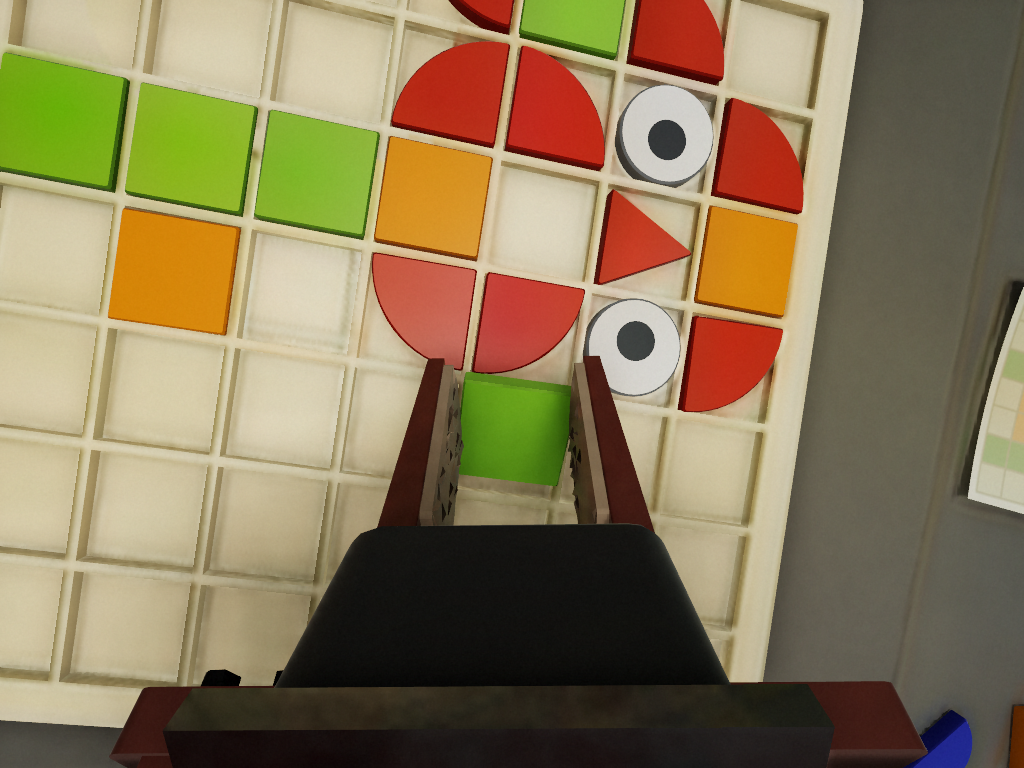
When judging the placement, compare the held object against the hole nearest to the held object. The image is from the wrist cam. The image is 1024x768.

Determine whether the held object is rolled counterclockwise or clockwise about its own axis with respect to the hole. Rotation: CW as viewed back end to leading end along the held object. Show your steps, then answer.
Across its leading end, its midline runs from (459, 419) to (566, 433)
Matched to the hole, that would run from (459, 418) to (565, 435)
So it's rolled about 2° counterclockwise
=> Counterclockwise
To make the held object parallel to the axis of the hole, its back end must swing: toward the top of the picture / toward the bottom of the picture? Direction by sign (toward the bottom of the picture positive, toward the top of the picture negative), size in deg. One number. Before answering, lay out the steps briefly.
Leading end at (513, 426)
10 mm back along its center line: (513, 450)
If it were straight, that would be at (519, 431)
The difference has a component of 19.2 px toward the bottom of the picture
At about 4.46 px/mm, that's 19.2 / 4.46 = 4.3 mm
Its back end leans asin(4.3 / 10) = 25° that way, so its leading end points toward the top of the picture
=> -25
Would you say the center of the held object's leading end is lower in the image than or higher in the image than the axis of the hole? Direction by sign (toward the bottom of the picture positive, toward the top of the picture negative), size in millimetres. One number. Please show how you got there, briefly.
Leading end at (513, 426), hole at (509, 444)
Gap along the axis ≈ 8.9 mm
Pushed straight in, it lands at (508, 423)
Its miss has a component of 21.2 px toward the top of the picture
Scale that way ≈ 3.84 px/mm
Offset = 21.2 / 3.84 = 5.5 mm
=> -5.5
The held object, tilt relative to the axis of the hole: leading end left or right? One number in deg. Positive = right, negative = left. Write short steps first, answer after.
Leading end at (513, 426)
10 mm back along its center line: (513, 450)
If it were straight, that would be at (519, 431)
The difference has a component of 5.3 px left
At about 4.44 px/mm, that's 5.3 / 4.44 = 1.2 mm
Its back end leans asin(1.2 / 10) = 7° that way, so its leading end points right
=> 7
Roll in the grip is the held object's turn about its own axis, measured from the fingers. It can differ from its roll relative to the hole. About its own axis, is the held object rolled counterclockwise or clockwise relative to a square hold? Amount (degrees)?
10° clockwise
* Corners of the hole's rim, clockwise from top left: (467, 385), (567, 400), (550, 501), (451, 488)
